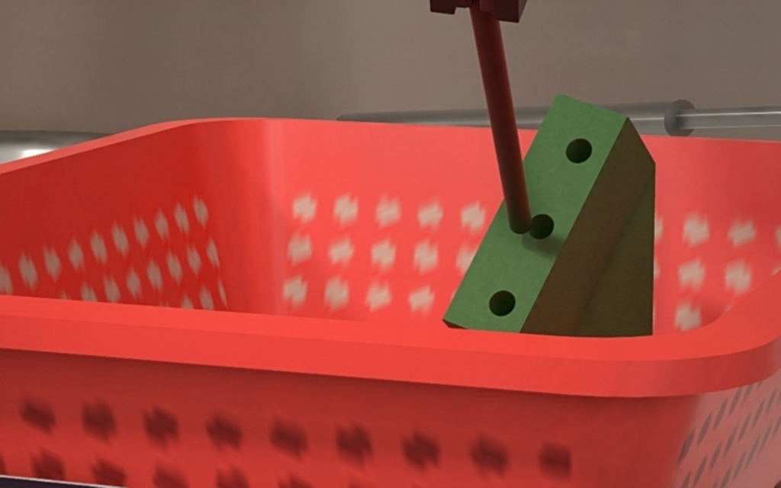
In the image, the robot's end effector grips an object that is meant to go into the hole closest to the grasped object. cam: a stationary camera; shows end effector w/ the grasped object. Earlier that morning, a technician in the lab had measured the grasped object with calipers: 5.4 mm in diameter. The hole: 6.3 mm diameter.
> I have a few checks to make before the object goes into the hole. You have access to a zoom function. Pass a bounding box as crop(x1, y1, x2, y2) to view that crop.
crop(470, 150, 590, 270)
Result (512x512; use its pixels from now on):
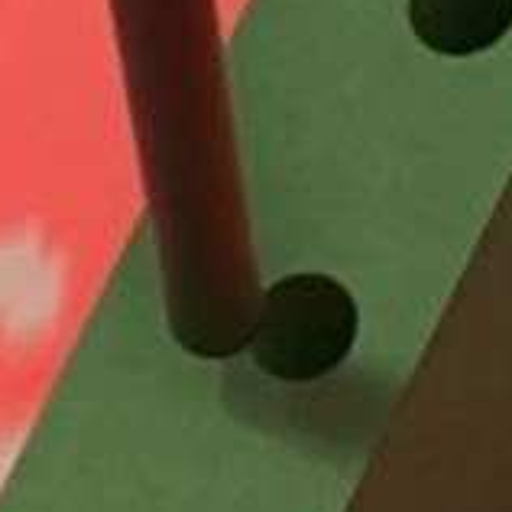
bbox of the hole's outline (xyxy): [245, 272, 358, 380]

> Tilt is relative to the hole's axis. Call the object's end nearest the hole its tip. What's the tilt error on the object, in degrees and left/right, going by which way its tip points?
12° left

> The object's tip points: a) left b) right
a
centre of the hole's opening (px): [301, 326]
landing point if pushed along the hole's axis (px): [246, 357]

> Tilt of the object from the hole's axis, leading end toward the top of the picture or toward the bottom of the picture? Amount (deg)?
1° down

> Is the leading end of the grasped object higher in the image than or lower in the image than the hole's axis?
lower

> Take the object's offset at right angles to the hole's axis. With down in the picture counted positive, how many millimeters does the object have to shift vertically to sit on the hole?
-1 mm
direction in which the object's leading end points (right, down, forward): [0.12, 0.41, 0.90]
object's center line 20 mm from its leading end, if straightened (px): [110, 169]
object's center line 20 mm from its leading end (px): [189, 155]
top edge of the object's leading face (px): [215, 270]
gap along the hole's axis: 6 mm
